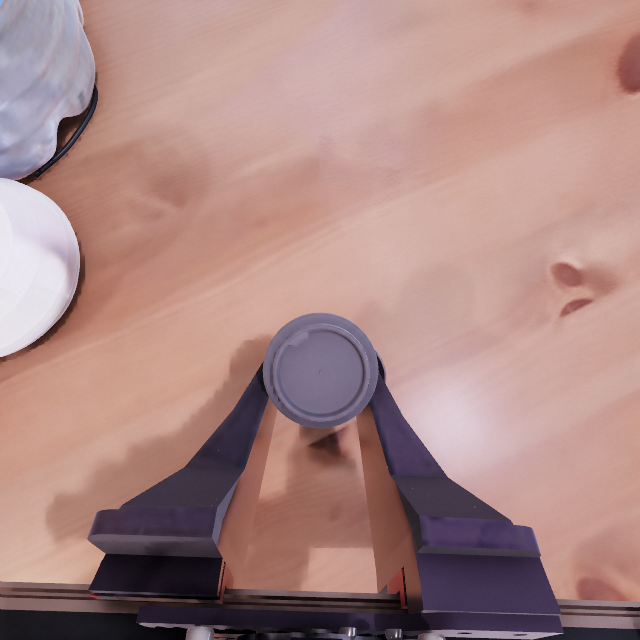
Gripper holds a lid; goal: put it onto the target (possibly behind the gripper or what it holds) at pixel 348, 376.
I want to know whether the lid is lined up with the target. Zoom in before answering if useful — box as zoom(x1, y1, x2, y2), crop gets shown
zoom(210, 200, 450, 440)
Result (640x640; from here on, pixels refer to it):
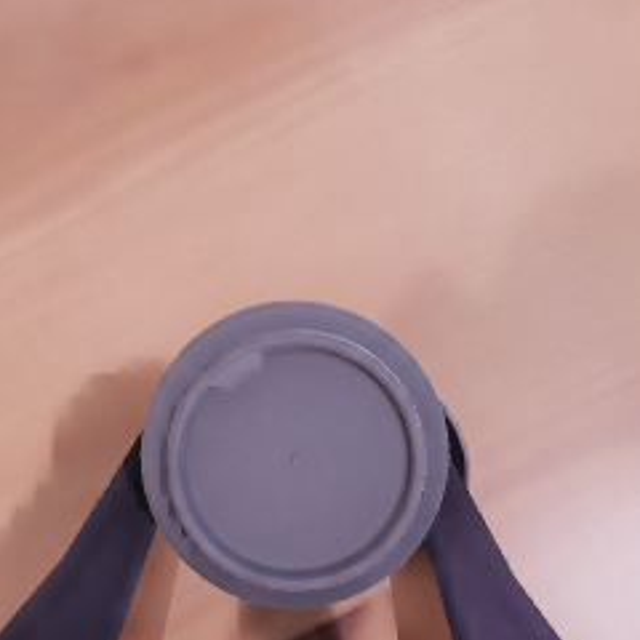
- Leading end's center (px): (294, 452)
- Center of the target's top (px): (368, 470)
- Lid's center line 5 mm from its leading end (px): (296, 458)
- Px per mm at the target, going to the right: 6.6
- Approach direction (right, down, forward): [0.00, 0.20, 0.98]
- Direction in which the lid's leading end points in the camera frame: [-0.03, -0.03, 1.00]
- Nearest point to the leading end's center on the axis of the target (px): (388, 451)
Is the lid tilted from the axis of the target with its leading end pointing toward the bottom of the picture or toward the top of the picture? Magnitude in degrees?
13° up
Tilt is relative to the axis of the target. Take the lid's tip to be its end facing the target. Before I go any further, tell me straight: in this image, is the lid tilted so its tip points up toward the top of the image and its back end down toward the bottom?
Yes
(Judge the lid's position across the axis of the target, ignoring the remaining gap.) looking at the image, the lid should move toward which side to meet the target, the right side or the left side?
the right side
